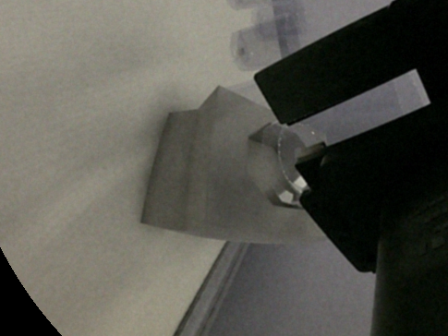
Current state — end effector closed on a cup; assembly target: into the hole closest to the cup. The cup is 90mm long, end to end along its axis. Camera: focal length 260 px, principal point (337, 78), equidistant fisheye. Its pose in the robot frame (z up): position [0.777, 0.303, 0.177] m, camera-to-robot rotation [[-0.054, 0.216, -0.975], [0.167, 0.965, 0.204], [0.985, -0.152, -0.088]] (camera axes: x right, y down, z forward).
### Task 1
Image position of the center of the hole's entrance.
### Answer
(285, 165)
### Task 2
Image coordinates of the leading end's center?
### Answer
(294, 161)
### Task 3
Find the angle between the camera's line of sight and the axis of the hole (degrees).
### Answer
46°
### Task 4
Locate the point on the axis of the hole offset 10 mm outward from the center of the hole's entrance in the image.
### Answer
(293, 160)
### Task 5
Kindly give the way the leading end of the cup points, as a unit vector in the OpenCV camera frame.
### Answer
[-0.84, 0.38, 0.37]
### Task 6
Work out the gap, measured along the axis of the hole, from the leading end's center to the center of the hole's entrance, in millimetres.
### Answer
23.2 mm
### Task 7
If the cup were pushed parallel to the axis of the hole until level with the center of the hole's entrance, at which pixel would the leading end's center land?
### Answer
(274, 172)
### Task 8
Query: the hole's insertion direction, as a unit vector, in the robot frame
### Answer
[-0.24, 0.48, -0.85]
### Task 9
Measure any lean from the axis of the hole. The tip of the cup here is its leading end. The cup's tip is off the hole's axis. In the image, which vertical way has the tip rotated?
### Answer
Up
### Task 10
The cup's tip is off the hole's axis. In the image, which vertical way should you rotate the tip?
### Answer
Down
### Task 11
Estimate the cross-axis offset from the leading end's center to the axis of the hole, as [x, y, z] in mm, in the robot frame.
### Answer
[-13.8, 2.2, 5.1]
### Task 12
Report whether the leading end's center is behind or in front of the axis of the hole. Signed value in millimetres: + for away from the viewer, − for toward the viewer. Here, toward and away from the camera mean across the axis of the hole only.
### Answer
-14.8
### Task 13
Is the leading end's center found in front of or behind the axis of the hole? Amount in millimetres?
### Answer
in front, 14.8 mm
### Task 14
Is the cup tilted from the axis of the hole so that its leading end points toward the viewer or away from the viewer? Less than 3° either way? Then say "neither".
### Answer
toward
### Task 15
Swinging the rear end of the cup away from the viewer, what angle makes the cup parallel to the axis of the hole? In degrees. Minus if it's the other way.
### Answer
-4
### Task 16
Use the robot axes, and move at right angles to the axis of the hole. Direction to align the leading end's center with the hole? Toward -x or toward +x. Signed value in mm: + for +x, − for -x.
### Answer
-13.8
